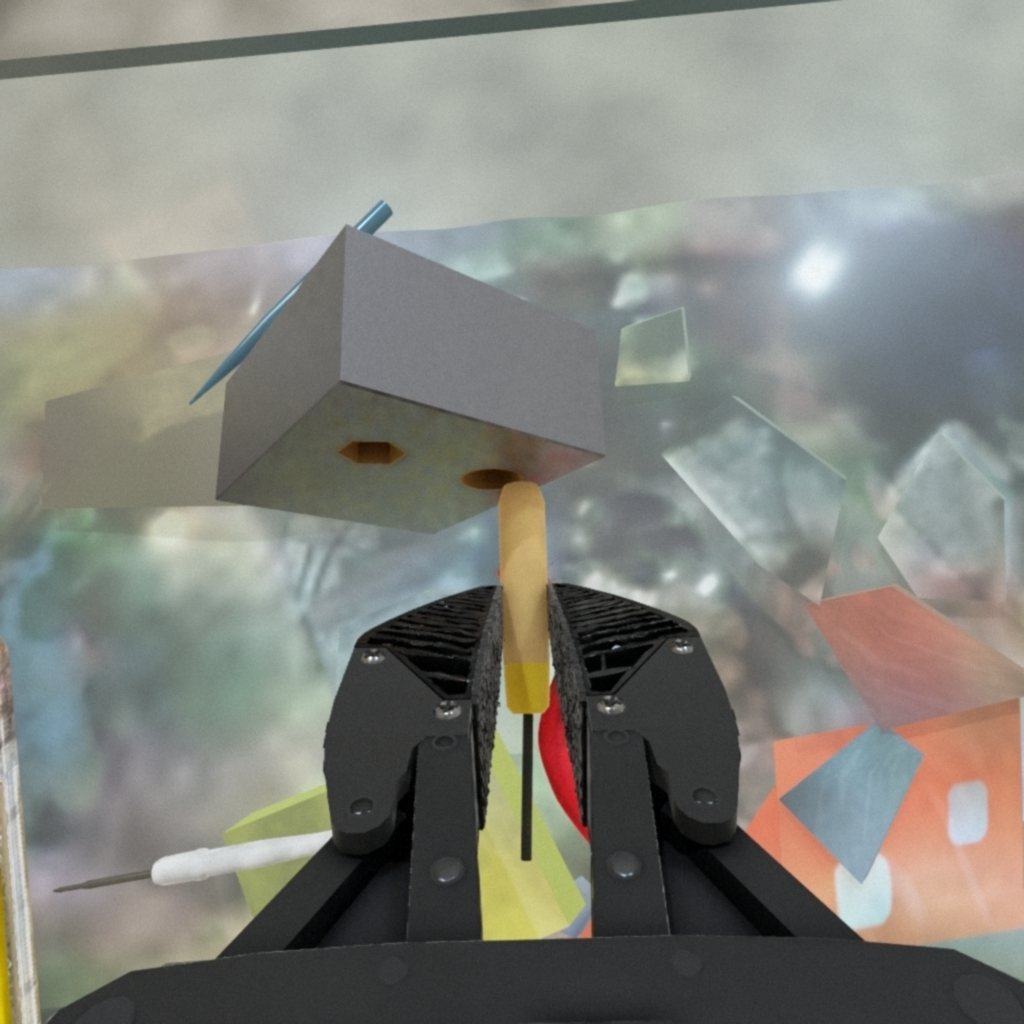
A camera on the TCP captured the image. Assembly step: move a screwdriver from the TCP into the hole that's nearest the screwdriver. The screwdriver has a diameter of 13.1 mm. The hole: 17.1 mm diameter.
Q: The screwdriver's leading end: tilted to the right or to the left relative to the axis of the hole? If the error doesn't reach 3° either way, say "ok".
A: ok
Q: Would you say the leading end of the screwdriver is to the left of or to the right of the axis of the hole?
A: right
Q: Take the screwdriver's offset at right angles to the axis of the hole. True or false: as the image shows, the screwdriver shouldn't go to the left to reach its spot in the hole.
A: False
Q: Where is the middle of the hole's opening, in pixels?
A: (491, 479)
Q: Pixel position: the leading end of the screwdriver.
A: (520, 487)
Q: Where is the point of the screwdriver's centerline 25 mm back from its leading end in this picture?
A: (523, 573)
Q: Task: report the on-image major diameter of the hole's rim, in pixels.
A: 59
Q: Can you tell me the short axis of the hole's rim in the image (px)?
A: 20
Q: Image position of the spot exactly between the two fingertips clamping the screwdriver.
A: (525, 600)
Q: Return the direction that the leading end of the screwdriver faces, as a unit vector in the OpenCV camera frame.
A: [-0.03, -0.96, 0.29]
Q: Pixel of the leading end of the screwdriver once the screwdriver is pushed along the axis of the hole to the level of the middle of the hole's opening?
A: (520, 475)
